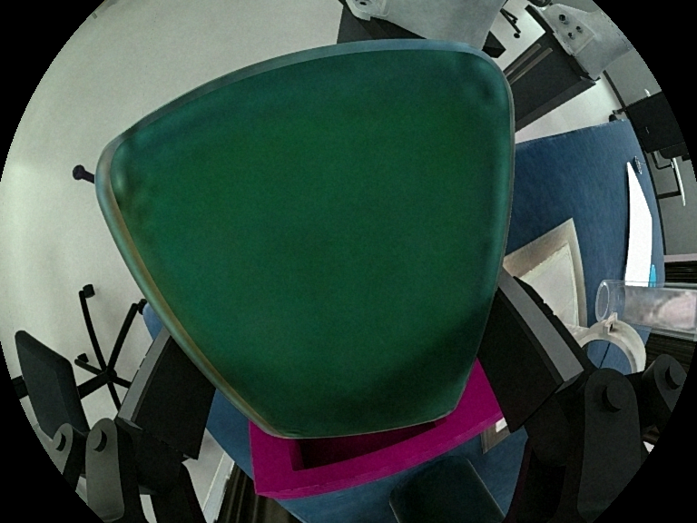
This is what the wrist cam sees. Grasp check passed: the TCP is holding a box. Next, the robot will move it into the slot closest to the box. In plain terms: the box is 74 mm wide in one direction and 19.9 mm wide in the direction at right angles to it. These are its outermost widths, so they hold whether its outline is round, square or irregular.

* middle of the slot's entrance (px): (365, 432)
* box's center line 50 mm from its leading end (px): (333, 338)
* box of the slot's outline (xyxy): [285, 387, 447, 471]
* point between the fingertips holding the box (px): (329, 313)
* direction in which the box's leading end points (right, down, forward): [0.16, 0.84, 0.52]
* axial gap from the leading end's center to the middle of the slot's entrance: 21.1 mm
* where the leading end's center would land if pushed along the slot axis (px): (363, 428)

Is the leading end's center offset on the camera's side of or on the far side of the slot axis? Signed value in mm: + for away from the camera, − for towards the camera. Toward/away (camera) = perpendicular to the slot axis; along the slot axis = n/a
2.2

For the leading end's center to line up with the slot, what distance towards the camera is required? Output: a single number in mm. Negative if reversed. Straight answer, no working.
2.2

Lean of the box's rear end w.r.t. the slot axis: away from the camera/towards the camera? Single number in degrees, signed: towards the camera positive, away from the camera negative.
-1

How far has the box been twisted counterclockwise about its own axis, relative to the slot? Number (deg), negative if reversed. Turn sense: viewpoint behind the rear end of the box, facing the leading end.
-12

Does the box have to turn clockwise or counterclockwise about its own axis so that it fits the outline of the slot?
counterclockwise
